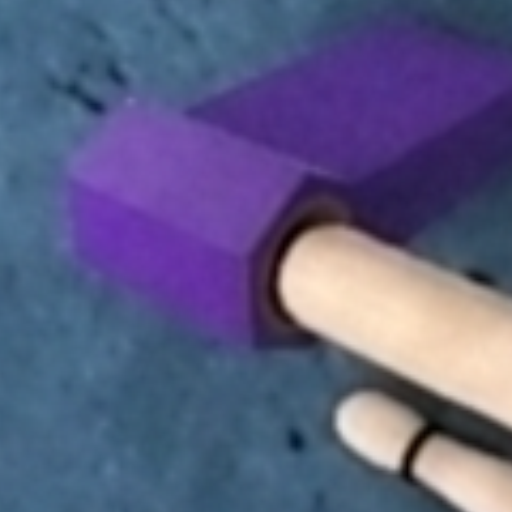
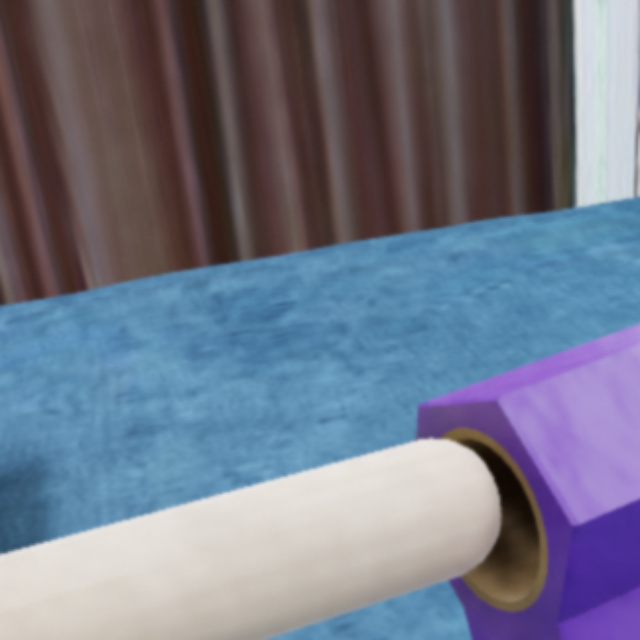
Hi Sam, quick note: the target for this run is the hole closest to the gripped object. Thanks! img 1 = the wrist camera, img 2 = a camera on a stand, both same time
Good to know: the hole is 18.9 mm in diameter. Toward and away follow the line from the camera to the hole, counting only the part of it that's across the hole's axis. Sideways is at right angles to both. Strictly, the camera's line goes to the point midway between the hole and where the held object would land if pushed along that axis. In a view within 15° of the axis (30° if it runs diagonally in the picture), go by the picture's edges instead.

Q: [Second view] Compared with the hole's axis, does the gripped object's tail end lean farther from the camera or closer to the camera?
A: Closer

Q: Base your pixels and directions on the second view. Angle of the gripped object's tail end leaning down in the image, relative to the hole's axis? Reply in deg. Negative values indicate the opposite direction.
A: -5

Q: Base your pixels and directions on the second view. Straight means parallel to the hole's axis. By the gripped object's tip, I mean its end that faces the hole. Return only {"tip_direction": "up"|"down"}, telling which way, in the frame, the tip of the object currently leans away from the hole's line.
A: {"tip_direction": "down"}

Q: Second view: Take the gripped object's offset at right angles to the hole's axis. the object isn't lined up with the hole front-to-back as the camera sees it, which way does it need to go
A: back, away from the camera

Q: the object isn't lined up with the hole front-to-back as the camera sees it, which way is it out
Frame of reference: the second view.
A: forward, toward the camera
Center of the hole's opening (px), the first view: (308, 265)
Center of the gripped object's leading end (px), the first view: (302, 265)
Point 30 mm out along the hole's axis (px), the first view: (482, 337)
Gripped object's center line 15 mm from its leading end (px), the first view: (381, 303)
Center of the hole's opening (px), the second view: (484, 521)
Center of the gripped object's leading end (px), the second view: (477, 497)
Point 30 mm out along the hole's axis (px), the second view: (251, 618)
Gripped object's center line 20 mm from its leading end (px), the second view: (319, 544)
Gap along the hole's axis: 1.7 mm
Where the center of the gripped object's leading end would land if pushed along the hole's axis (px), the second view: (490, 492)
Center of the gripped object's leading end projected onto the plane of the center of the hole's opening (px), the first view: (293, 261)

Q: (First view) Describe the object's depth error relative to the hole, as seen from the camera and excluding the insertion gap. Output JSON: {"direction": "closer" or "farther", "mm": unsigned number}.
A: {"direction": "closer", "mm": 4.1}

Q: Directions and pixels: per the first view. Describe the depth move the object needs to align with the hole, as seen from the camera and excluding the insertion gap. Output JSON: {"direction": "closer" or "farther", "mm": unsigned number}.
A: {"direction": "farther", "mm": 4.1}

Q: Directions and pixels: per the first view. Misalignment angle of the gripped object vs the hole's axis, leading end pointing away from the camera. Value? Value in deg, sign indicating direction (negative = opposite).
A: +5
